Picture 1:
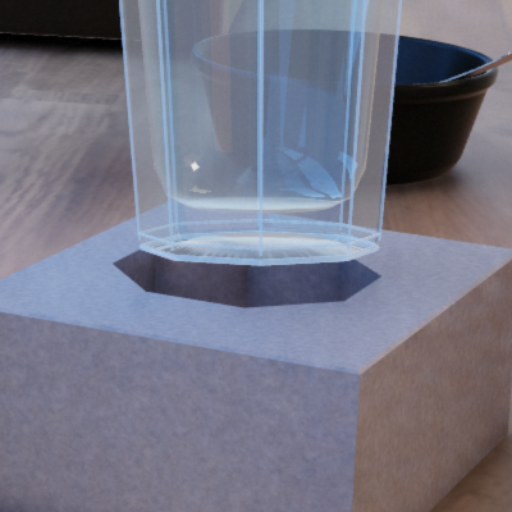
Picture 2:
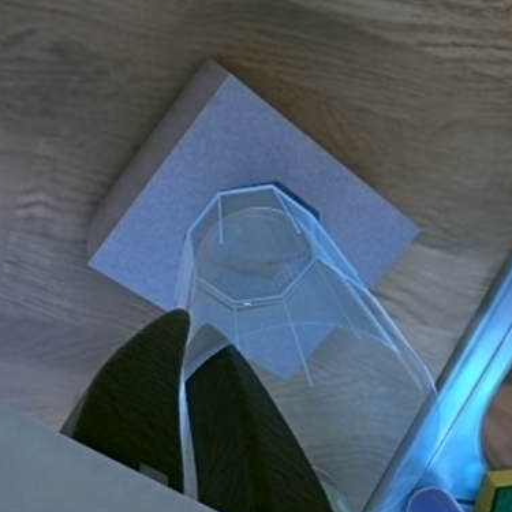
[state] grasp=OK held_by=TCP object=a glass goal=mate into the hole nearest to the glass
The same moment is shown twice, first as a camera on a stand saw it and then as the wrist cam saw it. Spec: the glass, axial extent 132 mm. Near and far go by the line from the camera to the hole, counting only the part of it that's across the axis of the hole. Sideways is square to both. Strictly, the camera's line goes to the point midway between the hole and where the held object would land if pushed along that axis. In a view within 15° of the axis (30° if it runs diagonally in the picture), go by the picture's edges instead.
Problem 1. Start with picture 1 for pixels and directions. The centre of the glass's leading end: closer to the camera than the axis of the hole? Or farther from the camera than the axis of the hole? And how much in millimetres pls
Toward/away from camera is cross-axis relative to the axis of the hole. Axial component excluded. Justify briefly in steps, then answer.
Picture 1: leading end at (259, 251), hole at (246, 269)
Picture 2: leading end at (252, 245), hole at (255, 249)
Let g be the gap along the axis, d the offset away from picture 1's camera, and s the offset to the right in picture 1
s ≈ 3.0 mm
In picture 1 it looks 4.9 mm out along the axis: 0.96 g + 0.27 d = 4.9
In picture 2 it looks -2.1 mm out along the axis: 0.47 g - 0.63 d - 0.62 s = -2.1
Solving: g = 4.1 mm, d = 3.5 mm
So: 3.5 mm farther

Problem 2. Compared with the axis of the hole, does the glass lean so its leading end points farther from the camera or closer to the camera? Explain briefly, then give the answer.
If it were straight, the glass would be seen about 75° from end-on
It's seen about 82° from end-on
Its rear end leans 82 - 75 = 7° farther from the camera, so its leading end points closer to the camera
So: Closer
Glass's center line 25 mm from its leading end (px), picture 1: (260, 154)
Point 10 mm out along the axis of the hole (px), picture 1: (248, 232)
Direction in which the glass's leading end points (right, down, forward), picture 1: [-0.01, 0.99, 0.14]
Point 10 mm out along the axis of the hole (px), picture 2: (260, 258)
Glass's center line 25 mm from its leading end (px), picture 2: (258, 269)
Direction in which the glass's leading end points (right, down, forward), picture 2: [-0.05, -0.43, 0.90]
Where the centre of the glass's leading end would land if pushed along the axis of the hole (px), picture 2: (249, 242)
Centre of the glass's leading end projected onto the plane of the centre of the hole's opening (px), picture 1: (258, 266)

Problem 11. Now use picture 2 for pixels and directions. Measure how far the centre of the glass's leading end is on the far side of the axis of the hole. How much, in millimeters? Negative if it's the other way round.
-4.6
